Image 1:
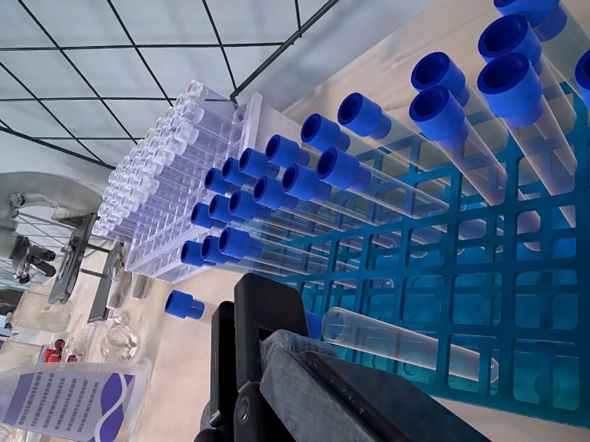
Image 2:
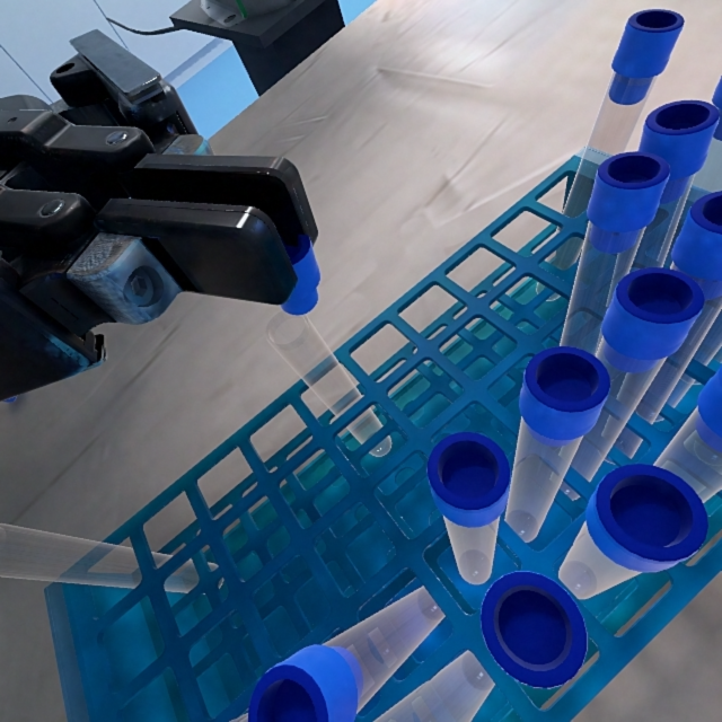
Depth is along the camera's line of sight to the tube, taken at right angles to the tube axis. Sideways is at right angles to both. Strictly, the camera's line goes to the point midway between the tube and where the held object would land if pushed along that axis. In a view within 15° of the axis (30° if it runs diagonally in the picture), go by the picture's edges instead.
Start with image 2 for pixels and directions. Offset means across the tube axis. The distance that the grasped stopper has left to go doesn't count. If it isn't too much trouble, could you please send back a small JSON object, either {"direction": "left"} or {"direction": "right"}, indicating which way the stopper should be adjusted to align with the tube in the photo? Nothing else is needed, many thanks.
{"direction": "left"}
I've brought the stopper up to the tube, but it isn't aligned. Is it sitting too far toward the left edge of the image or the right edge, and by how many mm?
The right edge, 6.6 mm
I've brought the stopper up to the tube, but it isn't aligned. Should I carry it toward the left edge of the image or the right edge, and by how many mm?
The left edge, 6.6 mm
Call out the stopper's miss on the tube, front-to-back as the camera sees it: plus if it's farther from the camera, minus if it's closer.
+3.0 mm
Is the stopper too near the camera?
No
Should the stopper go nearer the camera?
Yes
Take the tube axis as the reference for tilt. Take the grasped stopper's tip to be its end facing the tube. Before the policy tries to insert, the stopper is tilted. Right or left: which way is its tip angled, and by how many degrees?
Left, 10 degrees
